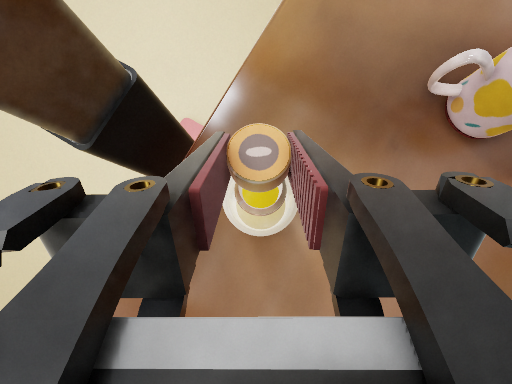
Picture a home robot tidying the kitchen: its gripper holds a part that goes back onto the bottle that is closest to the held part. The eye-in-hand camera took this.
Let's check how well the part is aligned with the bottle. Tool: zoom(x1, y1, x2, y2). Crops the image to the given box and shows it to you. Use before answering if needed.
zoom(170, 100, 310, 240)
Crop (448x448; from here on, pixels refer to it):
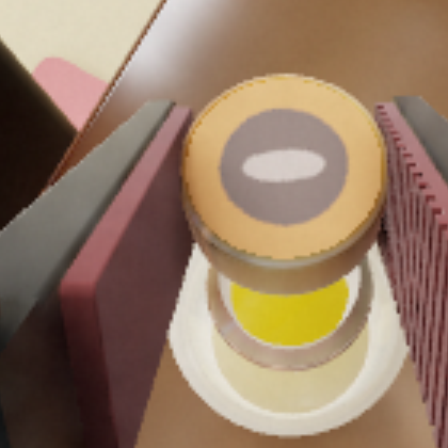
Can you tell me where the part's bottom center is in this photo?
(285, 202)
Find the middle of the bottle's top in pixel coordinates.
(289, 284)
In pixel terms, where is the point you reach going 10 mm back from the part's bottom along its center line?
(284, 176)
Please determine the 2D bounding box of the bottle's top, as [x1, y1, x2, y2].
[207, 204, 371, 366]
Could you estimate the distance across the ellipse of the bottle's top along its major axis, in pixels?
166 px
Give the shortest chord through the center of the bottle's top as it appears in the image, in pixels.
162 px
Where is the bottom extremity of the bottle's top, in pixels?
(289, 367)
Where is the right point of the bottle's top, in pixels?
(373, 283)
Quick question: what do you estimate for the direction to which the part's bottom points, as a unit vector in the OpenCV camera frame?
[0.03, 0.28, 0.96]
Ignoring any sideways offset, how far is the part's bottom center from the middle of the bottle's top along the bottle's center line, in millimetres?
Unclear from nearly end-on: roughly 21 to 36 mm. A look from the side would settle it.
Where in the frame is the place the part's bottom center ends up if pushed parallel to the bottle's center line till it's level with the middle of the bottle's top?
(285, 234)
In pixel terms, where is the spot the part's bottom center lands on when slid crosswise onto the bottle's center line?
(289, 262)
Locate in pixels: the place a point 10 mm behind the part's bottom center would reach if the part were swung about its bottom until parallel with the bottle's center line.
(284, 186)
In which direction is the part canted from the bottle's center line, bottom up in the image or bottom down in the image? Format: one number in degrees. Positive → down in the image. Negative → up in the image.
9
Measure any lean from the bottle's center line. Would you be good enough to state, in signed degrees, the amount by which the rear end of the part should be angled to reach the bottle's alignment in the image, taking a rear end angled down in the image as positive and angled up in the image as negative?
+9°
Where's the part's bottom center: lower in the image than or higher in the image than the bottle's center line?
Higher
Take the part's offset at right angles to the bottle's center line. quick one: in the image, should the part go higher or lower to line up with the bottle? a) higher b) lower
b
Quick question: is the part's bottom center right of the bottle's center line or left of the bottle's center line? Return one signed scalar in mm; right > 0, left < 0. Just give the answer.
-0.7
